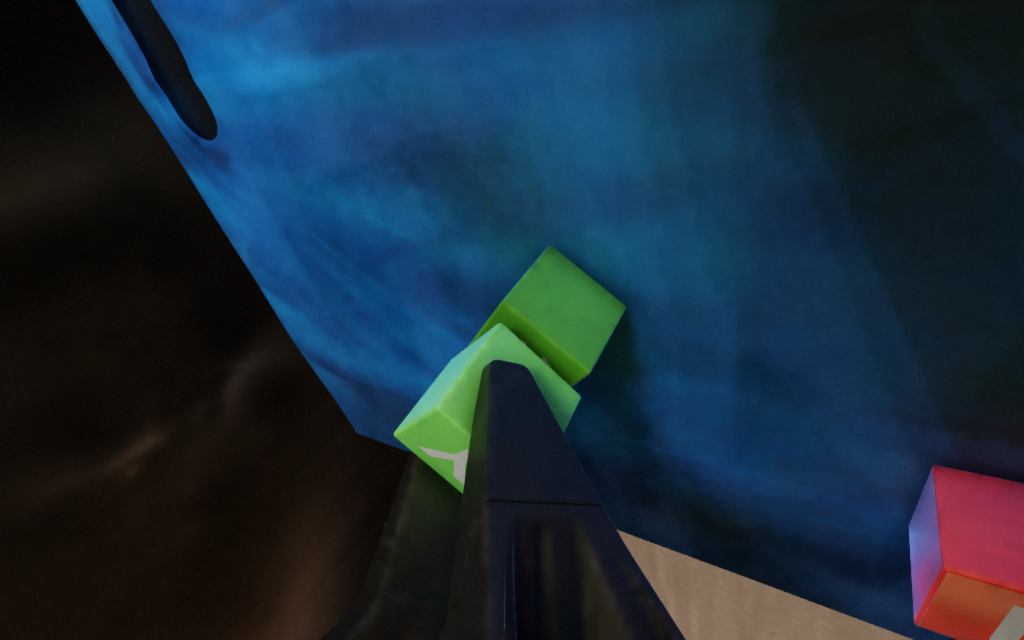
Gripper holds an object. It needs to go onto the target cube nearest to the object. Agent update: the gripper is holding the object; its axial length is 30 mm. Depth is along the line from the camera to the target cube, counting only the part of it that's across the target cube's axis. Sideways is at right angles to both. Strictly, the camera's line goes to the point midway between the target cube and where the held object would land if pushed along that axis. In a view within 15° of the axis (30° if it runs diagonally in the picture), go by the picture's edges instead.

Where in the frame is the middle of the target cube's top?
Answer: (521, 362)
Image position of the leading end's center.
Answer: (513, 376)
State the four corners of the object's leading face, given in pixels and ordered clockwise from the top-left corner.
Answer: (451, 358), (501, 320), (583, 396), (522, 421)
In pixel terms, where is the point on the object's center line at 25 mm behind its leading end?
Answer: (467, 446)
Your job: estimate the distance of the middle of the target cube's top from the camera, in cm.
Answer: 13.7 cm
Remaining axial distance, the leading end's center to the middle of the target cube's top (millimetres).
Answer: 3 mm
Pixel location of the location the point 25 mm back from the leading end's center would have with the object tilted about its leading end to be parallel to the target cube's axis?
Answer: (465, 443)
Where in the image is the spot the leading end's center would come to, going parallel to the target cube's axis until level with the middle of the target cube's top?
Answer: (518, 368)
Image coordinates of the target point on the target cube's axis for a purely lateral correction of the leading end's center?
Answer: (516, 370)
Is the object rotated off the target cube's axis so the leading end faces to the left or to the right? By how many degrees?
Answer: left, 2°
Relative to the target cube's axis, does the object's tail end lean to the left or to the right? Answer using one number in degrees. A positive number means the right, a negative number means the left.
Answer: 2
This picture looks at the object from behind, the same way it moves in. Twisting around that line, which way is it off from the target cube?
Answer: Clockwise.
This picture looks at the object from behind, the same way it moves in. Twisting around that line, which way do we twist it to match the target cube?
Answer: Counterclockwise.
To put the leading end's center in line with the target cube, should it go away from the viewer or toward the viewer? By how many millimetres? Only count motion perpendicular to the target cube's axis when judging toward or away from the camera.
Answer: toward, 3 mm
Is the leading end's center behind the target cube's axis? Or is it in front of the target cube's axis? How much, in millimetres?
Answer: behind, 3 mm
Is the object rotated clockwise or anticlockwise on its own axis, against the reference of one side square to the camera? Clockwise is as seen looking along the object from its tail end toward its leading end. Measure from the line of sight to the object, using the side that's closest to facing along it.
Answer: clockwise
